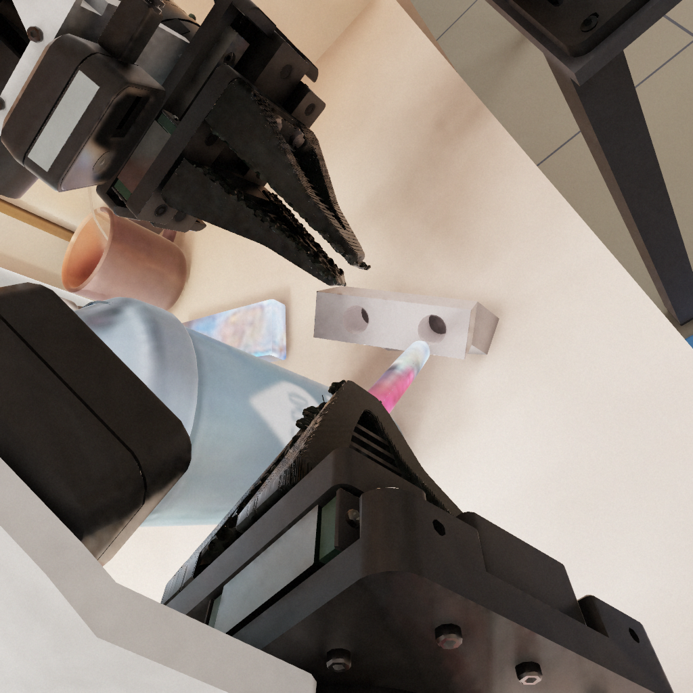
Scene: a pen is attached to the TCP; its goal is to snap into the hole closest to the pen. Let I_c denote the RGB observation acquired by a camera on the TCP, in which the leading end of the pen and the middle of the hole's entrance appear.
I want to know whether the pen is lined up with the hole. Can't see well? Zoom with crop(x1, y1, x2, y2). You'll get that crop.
crop(380, 290, 480, 390)
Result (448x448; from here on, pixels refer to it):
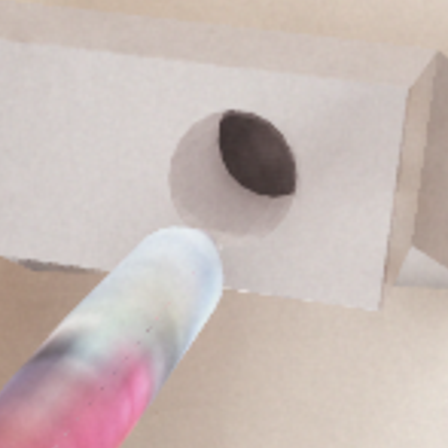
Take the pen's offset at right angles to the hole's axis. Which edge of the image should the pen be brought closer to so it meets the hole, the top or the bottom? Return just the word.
top
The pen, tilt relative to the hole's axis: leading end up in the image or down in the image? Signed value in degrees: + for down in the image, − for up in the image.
-6
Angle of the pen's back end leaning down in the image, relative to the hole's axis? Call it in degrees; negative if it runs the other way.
6
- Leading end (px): (200,248)
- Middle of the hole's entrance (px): (232,178)
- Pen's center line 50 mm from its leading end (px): (78,398)
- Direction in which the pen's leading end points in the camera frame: [0.36, -0.28, 0.89]
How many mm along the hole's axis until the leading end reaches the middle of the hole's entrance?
Unclear when looking along the axis: probably 0 to 27 mm. A look from the side would settle it.
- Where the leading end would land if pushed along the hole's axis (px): (205,242)
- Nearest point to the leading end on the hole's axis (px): (226,183)
